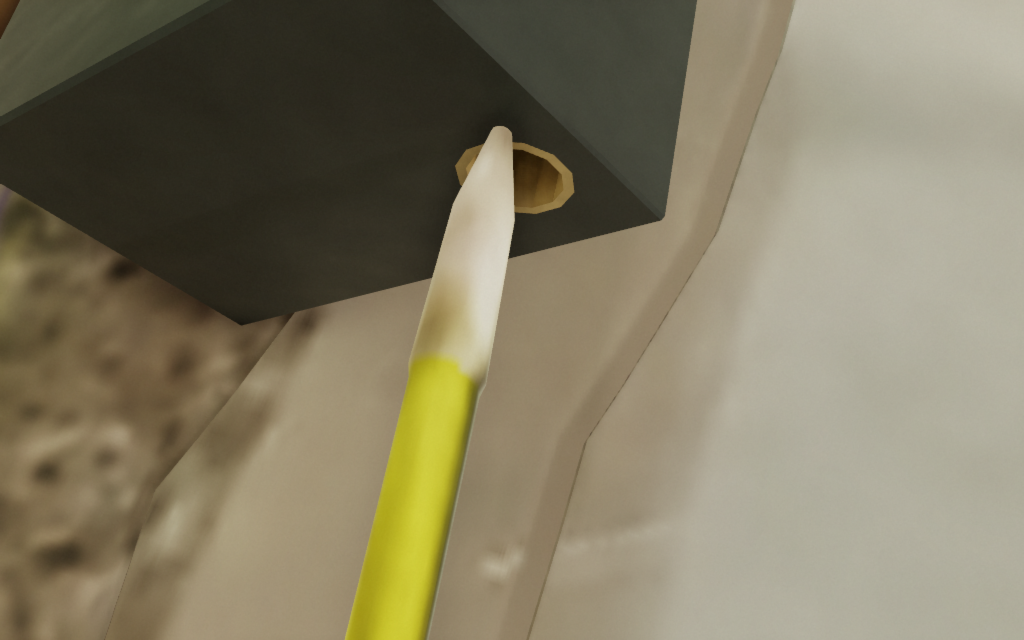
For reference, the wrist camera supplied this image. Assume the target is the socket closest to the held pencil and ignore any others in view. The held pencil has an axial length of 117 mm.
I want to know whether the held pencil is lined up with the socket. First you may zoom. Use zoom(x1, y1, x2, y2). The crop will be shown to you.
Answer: zoom(190, 0, 810, 620)
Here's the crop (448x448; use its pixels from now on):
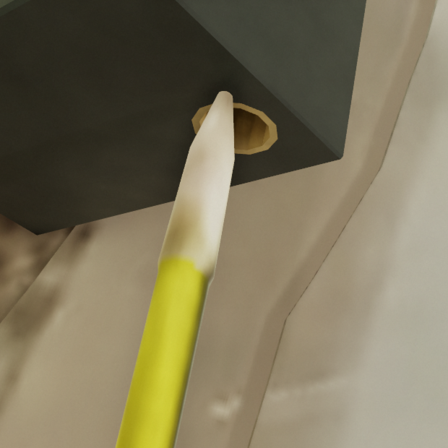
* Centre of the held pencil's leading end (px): (225, 95)
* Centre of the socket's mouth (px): (234, 129)
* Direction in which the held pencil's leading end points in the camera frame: [0.18, -0.88, 0.44]
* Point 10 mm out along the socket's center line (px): (219, 195)
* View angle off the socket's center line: 57°
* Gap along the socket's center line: 0.8 mm
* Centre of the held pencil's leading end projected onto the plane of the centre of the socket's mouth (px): (226, 90)
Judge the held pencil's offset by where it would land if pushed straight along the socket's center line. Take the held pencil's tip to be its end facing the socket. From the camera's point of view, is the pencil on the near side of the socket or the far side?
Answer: The near side.
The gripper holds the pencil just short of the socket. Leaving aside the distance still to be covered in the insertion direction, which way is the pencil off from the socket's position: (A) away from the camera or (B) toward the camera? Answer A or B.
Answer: B
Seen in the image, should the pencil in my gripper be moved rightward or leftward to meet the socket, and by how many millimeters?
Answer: Rightward, 2.1 mm
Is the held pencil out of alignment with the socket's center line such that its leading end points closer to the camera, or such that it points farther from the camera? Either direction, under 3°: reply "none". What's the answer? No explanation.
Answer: none
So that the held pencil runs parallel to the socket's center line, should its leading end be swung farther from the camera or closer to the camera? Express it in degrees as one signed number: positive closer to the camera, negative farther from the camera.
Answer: 0
